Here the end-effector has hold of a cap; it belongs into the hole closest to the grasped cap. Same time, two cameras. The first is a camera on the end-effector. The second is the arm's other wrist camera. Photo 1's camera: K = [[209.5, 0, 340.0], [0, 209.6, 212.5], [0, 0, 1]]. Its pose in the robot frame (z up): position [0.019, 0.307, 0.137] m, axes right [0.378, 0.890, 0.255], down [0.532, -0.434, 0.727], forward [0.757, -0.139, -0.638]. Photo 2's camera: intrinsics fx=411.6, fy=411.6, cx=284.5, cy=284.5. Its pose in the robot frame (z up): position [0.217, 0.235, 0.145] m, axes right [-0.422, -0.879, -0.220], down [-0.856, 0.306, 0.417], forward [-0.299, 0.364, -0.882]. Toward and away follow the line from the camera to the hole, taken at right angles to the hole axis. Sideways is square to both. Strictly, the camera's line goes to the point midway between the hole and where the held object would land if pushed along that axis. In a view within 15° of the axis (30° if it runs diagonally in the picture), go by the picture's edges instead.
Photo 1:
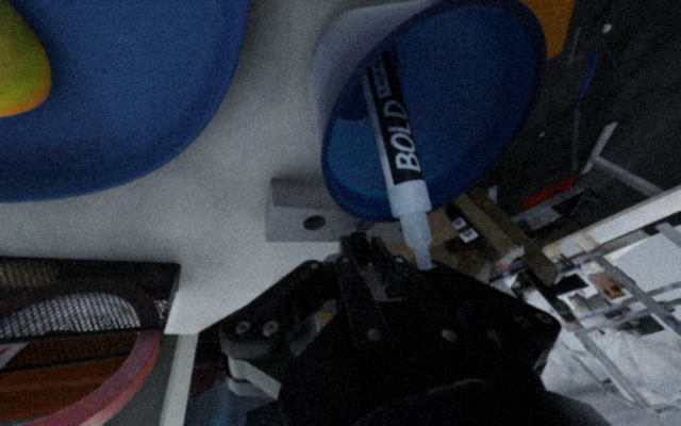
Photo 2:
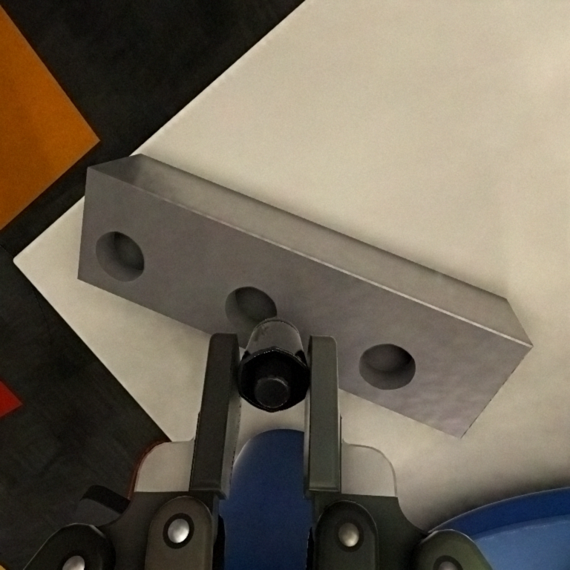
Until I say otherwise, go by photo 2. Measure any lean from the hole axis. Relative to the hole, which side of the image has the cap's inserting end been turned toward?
Left

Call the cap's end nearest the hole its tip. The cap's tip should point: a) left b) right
b

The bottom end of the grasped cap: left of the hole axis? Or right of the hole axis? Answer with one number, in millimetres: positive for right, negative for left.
11

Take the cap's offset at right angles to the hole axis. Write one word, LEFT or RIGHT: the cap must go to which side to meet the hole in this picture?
LEFT

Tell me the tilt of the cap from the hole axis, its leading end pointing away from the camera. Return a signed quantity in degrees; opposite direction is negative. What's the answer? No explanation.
11

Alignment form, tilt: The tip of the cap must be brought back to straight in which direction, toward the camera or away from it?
The tip must be brought back 11° toward the camera.
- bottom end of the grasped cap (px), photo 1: x=357, y=235
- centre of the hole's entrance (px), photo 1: x=365, y=225
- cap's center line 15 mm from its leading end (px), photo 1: x=359, y=252
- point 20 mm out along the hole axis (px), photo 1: x=373, y=243
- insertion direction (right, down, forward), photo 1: [-0.25, -0.73, 0.64]
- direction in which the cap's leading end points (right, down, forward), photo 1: [-0.04, -0.81, 0.59]
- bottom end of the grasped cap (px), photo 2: x=275, y=339
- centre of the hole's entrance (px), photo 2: x=250, y=311
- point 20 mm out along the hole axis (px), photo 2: x=230, y=344
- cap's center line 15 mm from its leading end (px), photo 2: x=273, y=365
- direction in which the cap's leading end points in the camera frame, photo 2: [0.01, -0.33, 0.94]
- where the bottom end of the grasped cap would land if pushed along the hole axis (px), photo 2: x=283, y=321
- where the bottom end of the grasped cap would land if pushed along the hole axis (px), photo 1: x=354, y=225

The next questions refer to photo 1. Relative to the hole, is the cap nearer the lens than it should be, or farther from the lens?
Nearer

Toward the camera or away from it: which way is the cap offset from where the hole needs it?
Toward
